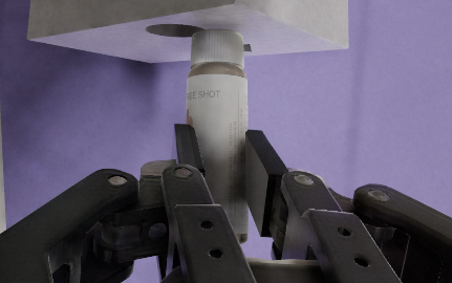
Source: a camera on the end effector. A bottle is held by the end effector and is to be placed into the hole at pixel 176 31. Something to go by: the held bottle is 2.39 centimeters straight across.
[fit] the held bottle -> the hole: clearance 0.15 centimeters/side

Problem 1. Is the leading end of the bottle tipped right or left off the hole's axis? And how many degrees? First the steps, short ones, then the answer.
Leading end at (217, 36)
50 mm back along its center line: (216, 161)
If it were straight, that would be at (212, 161)
The difference has a component of 2.4 px right
At about 2.61 px/mm, that's 2.4 / 2.61 = 0.9 mm
Its rear end leans asin(0.9 / 50) = 1° that way, so its leading end points left
Answer: left, 1°

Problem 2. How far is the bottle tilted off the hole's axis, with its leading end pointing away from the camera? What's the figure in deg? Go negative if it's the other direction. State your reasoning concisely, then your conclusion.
If it were straight, the bottle would be seen about 79° from end-on
It's seen about 72° from end-on
Its rear end leans 79 - 72 = 7° towards the camera, so its leading end points away from the camera
Answer: 7

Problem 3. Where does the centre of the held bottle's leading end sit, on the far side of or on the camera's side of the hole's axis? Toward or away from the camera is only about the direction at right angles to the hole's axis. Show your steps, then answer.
Leading end at (217, 36), hole at (176, 31)
Gap along the axis ≈ 2.7 mm
Pushed straight in, it lands at (217, 29)
Its miss has a component of 2.8 px towards the camera
Scale that way ≈ 0.5 px/mm
Offset = 2.8 / 0.5 = 5.6 mm
Answer: camera's side

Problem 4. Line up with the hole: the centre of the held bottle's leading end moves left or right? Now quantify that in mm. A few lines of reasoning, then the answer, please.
Leading end at (217, 36), hole at (176, 31)
Gap along the axis ≈ 2.7 mm
Pushed straight in, it lands at (217, 29)
Its miss has a component of 41.3 px right
Scale that way ≈ 2.39 px/mm
Offset = 41.3 / 2.39 = 17.3 mm
Answer: left, 17.3 mm
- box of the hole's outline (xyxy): [144, 23, 207, 37]
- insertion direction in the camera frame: [0.06, -0.99, 0.16]
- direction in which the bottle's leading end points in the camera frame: [0.05, -0.96, 0.28]
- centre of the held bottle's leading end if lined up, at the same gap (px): (175, 37)
